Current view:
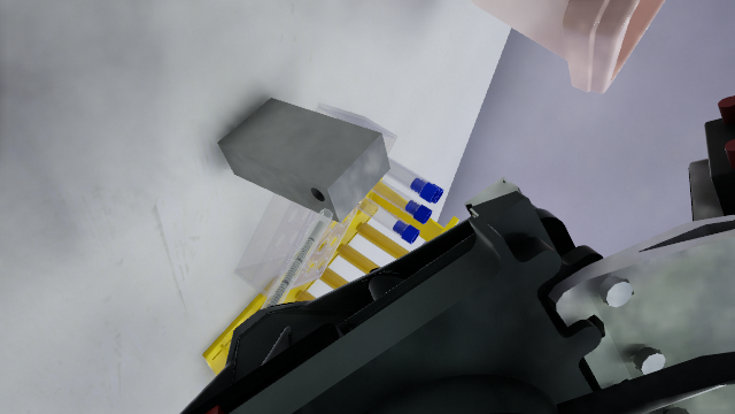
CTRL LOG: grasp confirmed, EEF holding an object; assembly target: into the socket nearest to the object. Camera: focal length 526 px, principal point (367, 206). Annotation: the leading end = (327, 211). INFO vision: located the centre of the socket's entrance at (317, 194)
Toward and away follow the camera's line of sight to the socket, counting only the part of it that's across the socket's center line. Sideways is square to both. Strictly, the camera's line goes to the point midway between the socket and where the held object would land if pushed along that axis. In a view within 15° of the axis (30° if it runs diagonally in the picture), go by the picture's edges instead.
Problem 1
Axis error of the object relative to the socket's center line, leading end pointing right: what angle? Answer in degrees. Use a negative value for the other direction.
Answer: -9

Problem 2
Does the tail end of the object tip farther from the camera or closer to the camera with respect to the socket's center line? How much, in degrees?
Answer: Closer, 19°
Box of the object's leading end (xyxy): [322, 207, 333, 216]
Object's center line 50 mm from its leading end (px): (279, 293)
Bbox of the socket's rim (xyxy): [310, 187, 324, 201]
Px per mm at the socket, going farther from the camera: 0.9
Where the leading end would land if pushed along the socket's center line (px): (331, 207)
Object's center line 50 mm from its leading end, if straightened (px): (252, 292)
